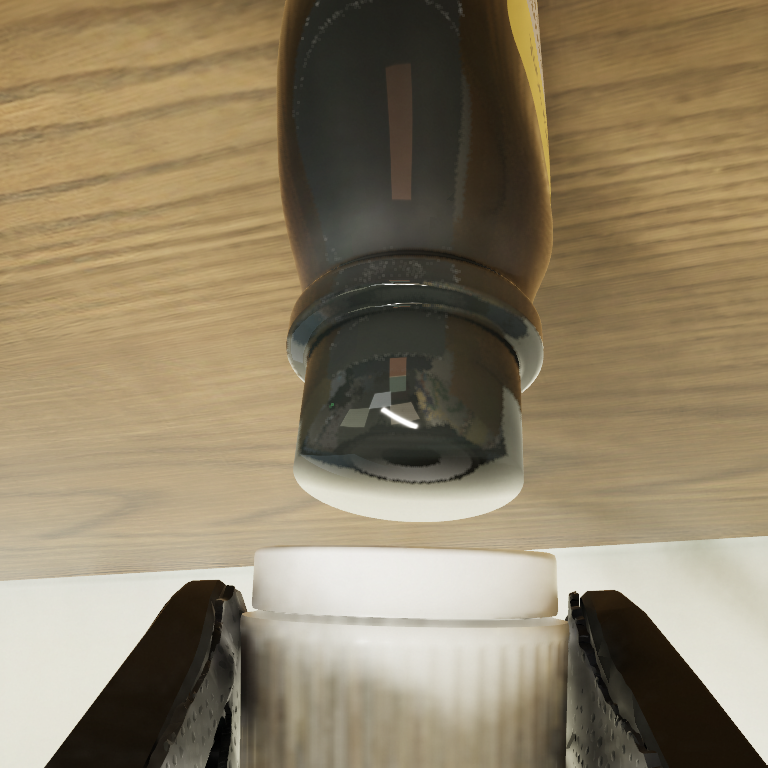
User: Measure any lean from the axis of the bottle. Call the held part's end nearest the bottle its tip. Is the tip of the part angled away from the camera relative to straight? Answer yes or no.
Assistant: no

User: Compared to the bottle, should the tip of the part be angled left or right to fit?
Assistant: Right.

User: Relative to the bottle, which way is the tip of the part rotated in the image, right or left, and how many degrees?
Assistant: Left, 2 degrees

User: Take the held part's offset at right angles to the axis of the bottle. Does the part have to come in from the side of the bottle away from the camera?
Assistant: No
